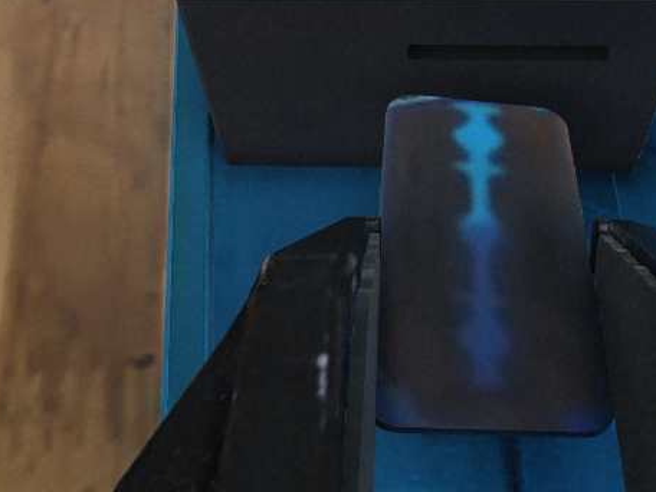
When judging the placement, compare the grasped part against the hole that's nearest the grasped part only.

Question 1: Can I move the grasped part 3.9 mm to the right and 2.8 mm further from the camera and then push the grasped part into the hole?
Not yet. Swing the grasped part's back end 13 degrees further from the camera, pivoting on its leading end. Roll it 8 degrees anticlockwise, as seen from its back end. Then make that move, and push it straight in.

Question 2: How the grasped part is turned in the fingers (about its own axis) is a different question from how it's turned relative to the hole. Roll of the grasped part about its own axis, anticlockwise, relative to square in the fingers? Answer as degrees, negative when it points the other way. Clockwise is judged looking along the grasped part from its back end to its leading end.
-7

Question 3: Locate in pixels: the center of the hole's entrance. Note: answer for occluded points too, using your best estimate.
(509, 52)

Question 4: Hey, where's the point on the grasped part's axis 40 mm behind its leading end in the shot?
(487, 427)

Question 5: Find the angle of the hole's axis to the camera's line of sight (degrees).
57 degrees

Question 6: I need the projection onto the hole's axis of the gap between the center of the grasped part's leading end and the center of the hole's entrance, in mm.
8.5 mm

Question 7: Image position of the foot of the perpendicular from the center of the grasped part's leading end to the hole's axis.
(511, 114)

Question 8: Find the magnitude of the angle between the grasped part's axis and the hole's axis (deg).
13 degrees
